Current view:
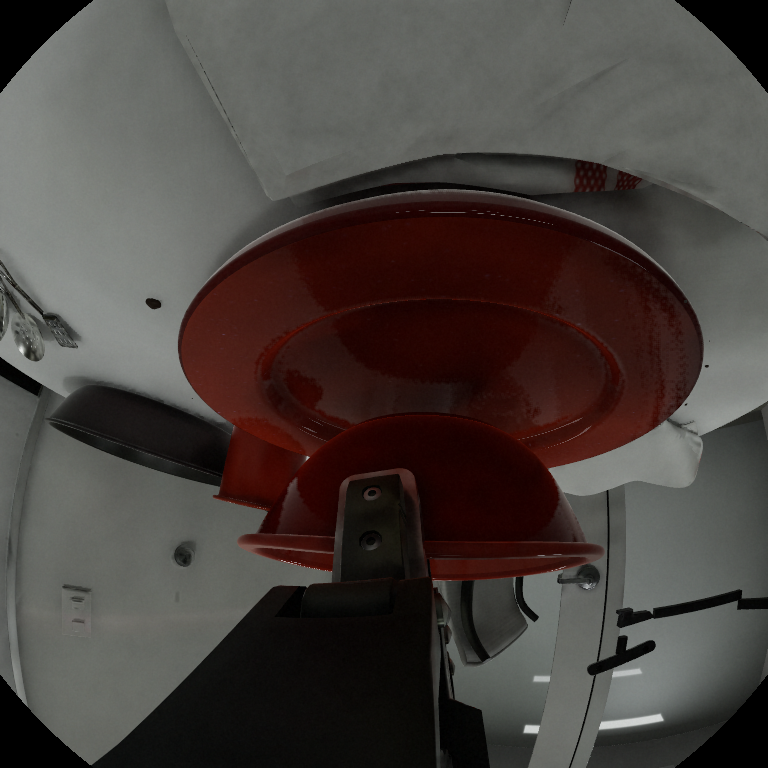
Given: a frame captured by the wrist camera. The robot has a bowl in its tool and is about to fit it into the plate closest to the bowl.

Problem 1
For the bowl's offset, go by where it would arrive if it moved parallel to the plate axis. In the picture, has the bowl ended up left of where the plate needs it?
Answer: Yes
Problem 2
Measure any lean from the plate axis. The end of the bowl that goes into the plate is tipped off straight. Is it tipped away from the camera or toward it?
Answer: away
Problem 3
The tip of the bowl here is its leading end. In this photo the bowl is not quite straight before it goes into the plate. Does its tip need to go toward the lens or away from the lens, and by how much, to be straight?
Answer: Toward the lens, 11°
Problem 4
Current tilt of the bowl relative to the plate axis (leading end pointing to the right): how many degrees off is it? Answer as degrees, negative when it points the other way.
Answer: -2
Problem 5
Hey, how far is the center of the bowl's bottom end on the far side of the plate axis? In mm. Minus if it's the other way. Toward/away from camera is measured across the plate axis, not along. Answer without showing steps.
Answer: 12.0
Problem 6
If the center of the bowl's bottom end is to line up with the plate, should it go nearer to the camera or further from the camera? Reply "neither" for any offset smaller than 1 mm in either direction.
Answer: Nearer
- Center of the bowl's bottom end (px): (426, 458)
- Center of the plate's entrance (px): (448, 426)
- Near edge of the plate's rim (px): (466, 233)
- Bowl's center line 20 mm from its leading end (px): (424, 493)
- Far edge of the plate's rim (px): (442, 470)
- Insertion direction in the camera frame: [0.10, -0.90, 0.42]
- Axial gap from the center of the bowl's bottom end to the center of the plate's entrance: 14.5 mm
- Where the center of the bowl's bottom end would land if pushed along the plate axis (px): (427, 432)
